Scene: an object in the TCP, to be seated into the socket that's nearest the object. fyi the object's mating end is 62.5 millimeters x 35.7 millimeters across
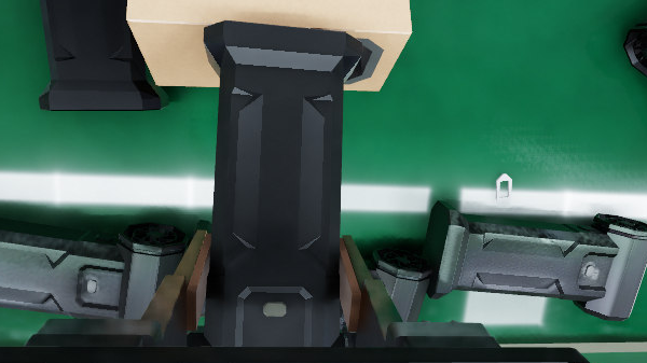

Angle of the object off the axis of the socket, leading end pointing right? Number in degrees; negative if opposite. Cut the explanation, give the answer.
4
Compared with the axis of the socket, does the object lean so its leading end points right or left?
Right
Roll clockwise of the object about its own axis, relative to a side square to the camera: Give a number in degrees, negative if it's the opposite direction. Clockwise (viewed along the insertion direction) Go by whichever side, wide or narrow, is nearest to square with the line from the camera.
2
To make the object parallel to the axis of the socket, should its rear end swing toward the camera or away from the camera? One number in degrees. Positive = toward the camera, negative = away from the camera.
7
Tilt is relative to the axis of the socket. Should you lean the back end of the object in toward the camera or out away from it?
toward
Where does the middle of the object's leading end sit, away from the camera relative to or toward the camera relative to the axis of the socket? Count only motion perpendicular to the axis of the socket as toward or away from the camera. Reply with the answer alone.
Toward
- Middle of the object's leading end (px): (283, 44)
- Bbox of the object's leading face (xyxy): [204, 19, 359, 65]
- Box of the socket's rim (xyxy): [229, 37, 372, 81]
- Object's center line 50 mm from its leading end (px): (278, 162)
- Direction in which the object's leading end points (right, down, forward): [0.03, -0.99, 0.11]
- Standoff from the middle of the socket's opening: 5.6 mm
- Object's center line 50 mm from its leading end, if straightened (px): (286, 158)
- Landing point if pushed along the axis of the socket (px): (283, 32)
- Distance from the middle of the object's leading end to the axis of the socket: 25.3 mm
